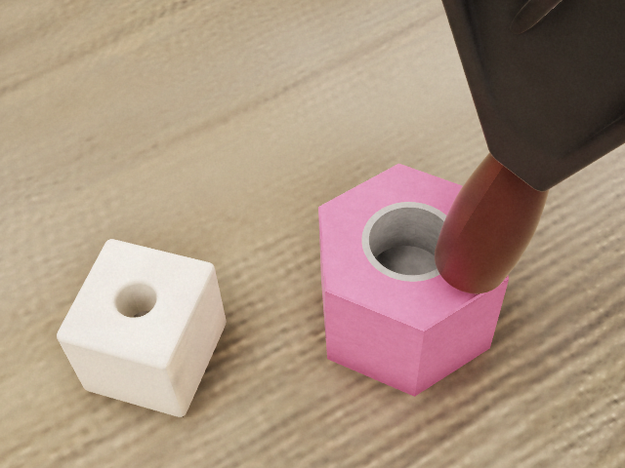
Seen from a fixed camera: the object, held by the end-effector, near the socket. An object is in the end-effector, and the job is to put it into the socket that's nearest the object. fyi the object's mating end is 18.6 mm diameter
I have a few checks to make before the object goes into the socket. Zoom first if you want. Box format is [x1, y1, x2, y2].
[285, 128, 625, 468]
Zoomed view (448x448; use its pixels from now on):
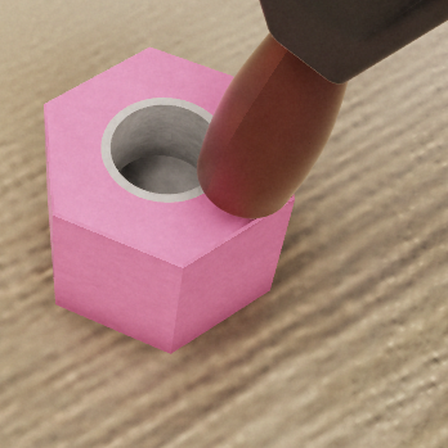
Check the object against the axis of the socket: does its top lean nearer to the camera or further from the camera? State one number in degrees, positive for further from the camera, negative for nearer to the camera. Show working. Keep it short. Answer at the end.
If it were straight, the object would be seen about 35° from end-on
It's seen about 33° from end-on
Its top leans 35 - 33 = 2° nearer to the camera, so its lower end points further from the camera
=> -2
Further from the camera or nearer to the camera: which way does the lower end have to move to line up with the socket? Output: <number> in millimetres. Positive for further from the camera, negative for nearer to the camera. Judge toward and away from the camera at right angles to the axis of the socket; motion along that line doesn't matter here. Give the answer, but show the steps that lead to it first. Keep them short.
Lower end at x=243, y=177, socket at x=165, y=148
Gap along the axis ≈ 1.5 mm
Pushed straight in, it lands at x=242, y=181
Its miss has a component of 21.7 px nearer to the camera
Scale that way ≈ 4.55 px/mm
Offset = 21.7 / 4.55 = 4.8 mm
=> 4.8
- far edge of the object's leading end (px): x=249, y=136
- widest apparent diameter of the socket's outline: 111 px
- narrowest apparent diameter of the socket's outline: 89 px
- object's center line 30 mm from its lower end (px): x=294, y=83
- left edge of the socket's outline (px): x=110, y=140
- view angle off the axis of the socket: 36°
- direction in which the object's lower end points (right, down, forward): [-0.11, 0.51, 0.85]
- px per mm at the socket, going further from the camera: 4.5
